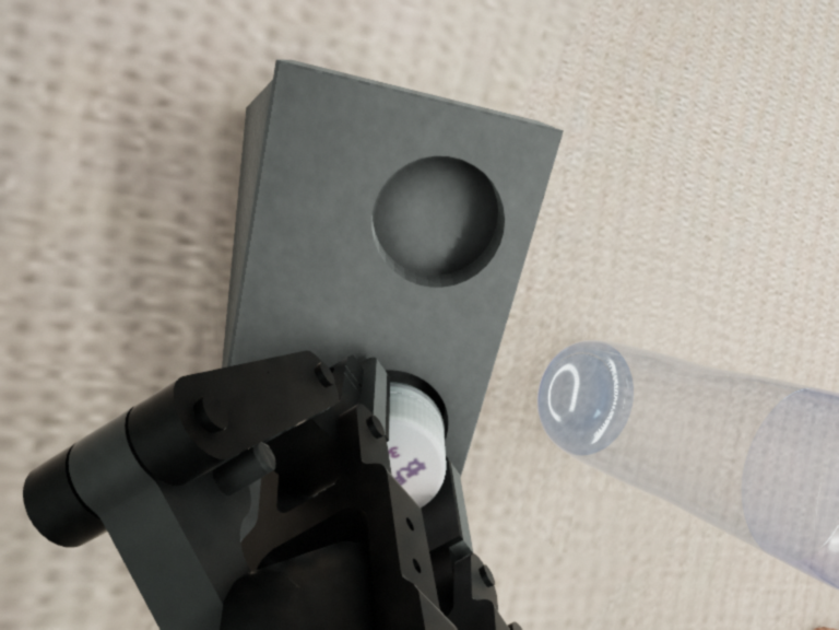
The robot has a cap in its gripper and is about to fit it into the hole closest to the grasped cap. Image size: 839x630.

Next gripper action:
It's lined up and straight, so push it straight in.
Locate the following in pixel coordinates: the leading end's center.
(388, 431)
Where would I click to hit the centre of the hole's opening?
(388, 425)
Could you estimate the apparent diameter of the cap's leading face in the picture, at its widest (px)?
111
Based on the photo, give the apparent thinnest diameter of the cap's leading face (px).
97
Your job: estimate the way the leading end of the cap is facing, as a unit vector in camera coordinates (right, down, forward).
[-0.04, -0.35, 0.94]
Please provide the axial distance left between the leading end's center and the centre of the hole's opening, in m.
0.0031
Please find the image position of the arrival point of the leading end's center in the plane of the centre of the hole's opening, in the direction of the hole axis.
(388, 426)
